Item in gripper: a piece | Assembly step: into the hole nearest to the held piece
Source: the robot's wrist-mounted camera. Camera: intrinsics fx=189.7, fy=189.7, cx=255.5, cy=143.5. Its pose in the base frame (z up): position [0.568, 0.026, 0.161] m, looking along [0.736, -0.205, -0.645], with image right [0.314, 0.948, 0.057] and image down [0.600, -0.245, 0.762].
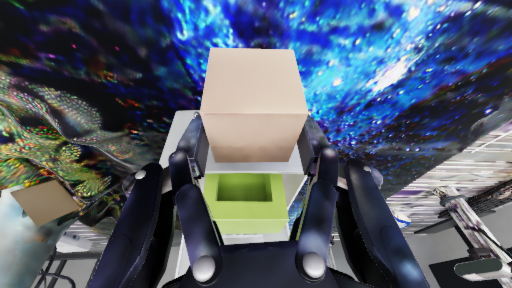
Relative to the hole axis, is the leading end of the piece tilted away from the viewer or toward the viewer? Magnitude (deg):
9° away

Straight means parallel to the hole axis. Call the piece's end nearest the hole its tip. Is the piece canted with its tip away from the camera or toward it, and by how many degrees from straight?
Tip away from the camera, 9°

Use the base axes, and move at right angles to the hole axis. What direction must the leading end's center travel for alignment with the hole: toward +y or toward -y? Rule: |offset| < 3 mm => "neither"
neither

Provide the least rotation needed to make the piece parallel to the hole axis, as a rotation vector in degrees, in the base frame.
[-4, -7, -5]

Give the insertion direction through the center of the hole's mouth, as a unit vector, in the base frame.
[0.90, -0.44, 0.00]

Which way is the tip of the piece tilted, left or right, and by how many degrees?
Right, 4 degrees

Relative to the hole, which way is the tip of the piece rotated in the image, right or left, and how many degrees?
Right, 4 degrees

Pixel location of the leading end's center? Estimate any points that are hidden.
(251, 132)

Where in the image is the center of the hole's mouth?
(244, 175)

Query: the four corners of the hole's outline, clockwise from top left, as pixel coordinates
(219, 153), (267, 155), (272, 201), (215, 201)

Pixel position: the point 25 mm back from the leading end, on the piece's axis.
(252, 113)

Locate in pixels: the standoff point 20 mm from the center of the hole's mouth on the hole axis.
(245, 166)

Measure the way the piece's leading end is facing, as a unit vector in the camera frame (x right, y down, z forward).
[-0.05, 0.53, 0.84]

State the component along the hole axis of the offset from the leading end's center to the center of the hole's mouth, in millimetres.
72.6

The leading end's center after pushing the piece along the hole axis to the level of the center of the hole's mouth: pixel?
(244, 175)

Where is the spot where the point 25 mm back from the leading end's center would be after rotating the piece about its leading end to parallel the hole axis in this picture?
(254, 109)

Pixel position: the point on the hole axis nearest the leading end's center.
(251, 132)
